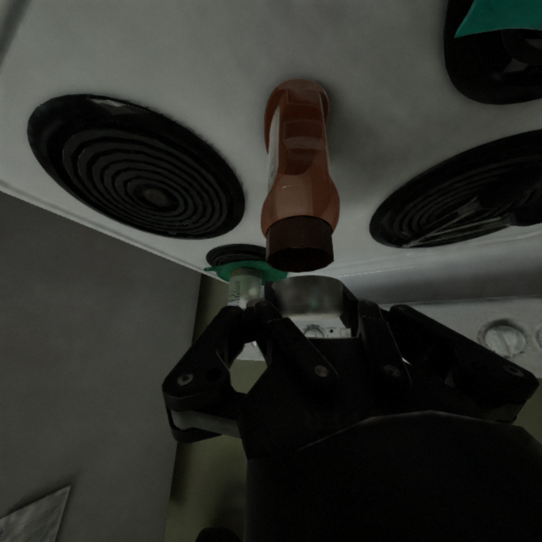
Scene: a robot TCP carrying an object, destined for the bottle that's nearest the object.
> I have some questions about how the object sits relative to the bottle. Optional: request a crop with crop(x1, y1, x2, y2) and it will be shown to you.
crop(250, 210, 370, 330)
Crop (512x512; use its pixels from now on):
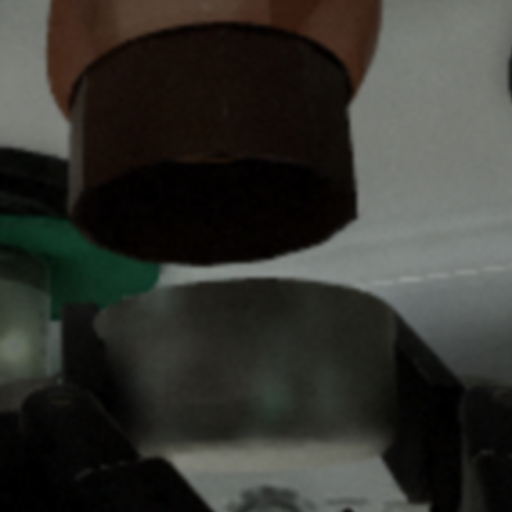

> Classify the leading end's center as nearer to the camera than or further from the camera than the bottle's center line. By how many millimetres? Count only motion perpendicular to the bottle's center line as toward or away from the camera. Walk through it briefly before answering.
Leading end at x=238, y=324, bottle at x=211, y=219
Gap along the axis ≈ 12.1 mm
Pushed straight on, it lands at x=235, y=262
Its miss has a component of 44.6 px further from the camera
Scale that way ≈ 2.05 px/mm
Offset = 44.6 / 2.05 = 21.8 mm
Final answer: further, 21.8 mm
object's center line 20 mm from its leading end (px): x=244, y=433
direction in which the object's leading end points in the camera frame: [0.01, -0.94, 0.35]
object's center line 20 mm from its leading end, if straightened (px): x=242, y=433
